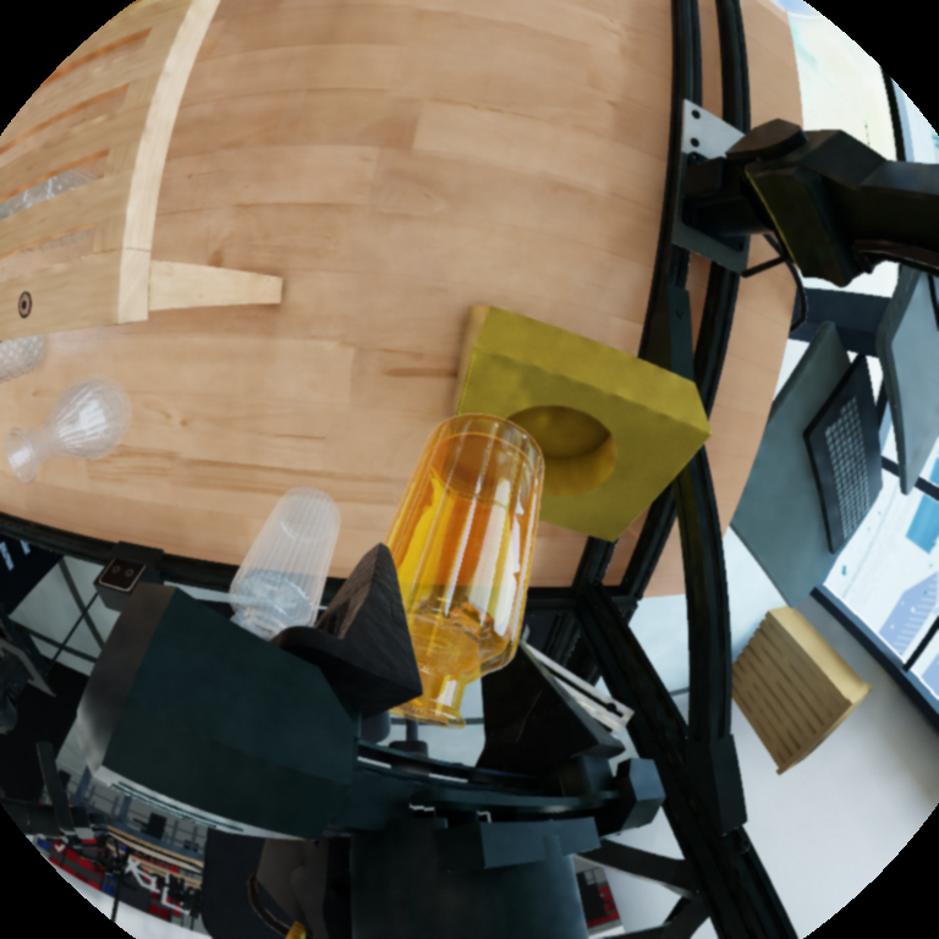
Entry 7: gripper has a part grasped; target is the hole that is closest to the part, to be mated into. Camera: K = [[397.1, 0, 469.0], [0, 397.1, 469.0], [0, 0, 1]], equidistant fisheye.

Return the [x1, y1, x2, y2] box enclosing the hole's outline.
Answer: [490, 405, 617, 496]
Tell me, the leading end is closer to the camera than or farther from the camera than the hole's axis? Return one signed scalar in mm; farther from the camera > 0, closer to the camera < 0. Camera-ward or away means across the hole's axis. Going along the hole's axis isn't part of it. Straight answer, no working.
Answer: 9.1
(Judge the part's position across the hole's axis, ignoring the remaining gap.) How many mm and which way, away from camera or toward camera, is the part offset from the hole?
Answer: 9.1 mm away from the camera.
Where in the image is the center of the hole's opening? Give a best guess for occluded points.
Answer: [553, 455]
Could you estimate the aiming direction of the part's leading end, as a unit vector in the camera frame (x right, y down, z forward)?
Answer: [0.22, -0.73, 0.65]
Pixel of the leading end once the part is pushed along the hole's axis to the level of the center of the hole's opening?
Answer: [485, 456]
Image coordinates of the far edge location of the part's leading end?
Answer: [481, 493]
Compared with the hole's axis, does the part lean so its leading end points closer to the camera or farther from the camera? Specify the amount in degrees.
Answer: 1° farther
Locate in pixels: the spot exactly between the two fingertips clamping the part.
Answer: [442, 589]
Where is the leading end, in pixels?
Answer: [485, 457]
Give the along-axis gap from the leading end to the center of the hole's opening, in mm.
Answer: 0.8
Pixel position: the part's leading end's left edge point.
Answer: [428, 446]
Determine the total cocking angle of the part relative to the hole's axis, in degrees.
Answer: 1
